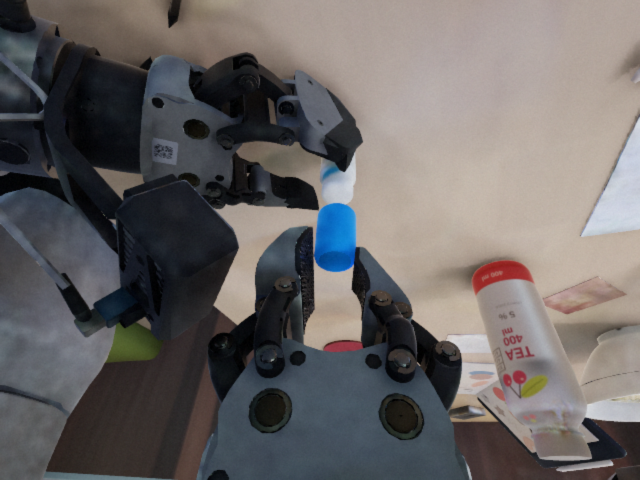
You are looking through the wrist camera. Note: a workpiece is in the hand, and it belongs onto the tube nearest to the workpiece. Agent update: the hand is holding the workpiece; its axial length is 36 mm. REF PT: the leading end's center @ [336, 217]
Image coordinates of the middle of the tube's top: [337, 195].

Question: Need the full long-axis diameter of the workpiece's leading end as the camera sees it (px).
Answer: 38 px

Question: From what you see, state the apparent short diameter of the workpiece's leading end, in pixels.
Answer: 28 px

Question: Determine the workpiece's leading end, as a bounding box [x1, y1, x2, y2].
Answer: [317, 202, 356, 230]

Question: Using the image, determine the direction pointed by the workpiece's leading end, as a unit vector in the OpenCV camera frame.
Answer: [0.06, -0.74, 0.67]

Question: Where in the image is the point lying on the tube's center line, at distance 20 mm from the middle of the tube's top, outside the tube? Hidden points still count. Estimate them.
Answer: [336, 216]

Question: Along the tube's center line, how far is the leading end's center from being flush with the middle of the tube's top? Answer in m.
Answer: 0.0209 m

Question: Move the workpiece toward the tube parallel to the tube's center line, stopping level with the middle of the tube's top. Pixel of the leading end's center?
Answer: [337, 195]

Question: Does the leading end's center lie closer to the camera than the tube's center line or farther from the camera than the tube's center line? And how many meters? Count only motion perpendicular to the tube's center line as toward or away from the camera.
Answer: closer, 0.0006 m

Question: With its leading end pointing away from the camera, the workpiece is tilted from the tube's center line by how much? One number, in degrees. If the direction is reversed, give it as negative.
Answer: 3

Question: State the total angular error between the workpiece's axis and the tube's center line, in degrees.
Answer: 3 deg
